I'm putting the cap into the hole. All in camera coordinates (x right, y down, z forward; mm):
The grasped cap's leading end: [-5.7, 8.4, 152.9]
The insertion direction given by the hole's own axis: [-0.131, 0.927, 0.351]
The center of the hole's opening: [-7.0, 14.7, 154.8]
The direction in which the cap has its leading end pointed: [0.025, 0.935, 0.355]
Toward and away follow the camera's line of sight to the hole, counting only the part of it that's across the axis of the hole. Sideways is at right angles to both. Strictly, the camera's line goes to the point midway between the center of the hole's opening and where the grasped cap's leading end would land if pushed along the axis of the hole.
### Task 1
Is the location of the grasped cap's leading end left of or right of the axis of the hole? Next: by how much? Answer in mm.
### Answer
right, 0.5 mm
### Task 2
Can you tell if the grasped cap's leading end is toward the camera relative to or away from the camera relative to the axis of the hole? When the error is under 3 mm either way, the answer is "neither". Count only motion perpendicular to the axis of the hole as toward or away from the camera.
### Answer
neither
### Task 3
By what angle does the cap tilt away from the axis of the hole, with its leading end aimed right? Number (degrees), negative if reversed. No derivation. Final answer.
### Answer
9
